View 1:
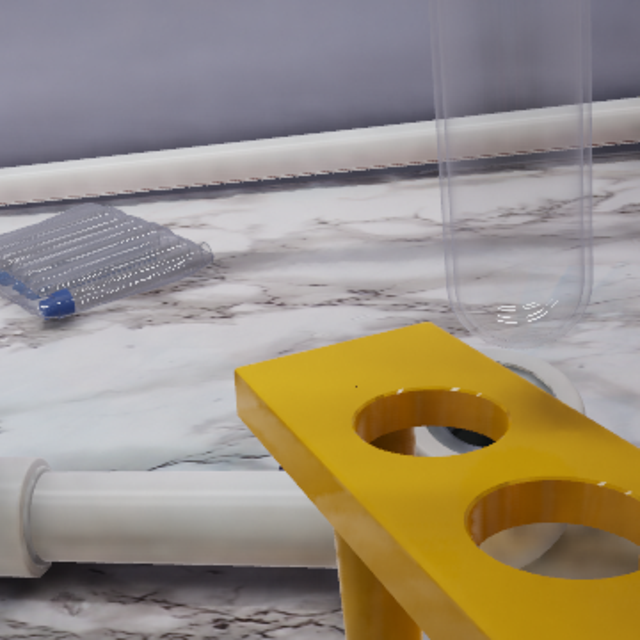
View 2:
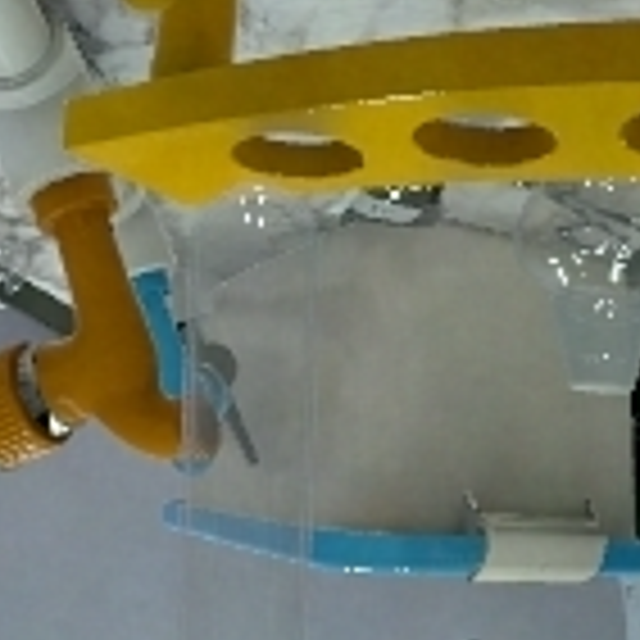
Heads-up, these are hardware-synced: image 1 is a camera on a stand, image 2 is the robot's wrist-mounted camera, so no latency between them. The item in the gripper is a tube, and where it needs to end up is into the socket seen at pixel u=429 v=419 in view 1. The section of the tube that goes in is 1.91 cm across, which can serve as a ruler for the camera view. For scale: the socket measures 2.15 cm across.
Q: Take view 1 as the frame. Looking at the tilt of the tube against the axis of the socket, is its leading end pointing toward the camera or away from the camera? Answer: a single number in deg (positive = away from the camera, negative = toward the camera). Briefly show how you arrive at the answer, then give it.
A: If it were straight, the tube would be seen about 66° from end-on
It's seen about 65° from end-on
Its tail end leans 66 - 65 = 1° toward the camera, so its leading end points away from the camera
Answer: 1
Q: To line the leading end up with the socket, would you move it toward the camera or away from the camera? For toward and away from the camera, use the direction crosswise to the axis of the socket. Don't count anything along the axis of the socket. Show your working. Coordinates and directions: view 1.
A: View 1: leading end at [520, 343], socket at [429, 419]
View 2: leading end at [258, 185], socket at [297, 157]
Let g be the gap along the axis, d the offset away from view 1's camera, and s the offset to the right in view 1
s ≈ 13.0 mm
In view 1 it looks 11.0 mm out along the axis: 0.89 g + 0.46 d - 0.02 s = 11.0
In view 2 it looks -5.6 mm across the axis (right is positive): -1.0 d + 0.04 s = -5.6
Solving: g = 9.5 mm, d = 6.1 mm
Answer: toward
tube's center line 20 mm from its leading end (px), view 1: [515, 214]
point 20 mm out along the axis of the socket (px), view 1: [422, 296]
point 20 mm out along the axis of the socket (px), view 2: [290, 272]
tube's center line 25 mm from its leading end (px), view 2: [251, 347]
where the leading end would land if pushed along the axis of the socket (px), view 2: [262, 127]
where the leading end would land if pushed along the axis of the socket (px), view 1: [521, 400]
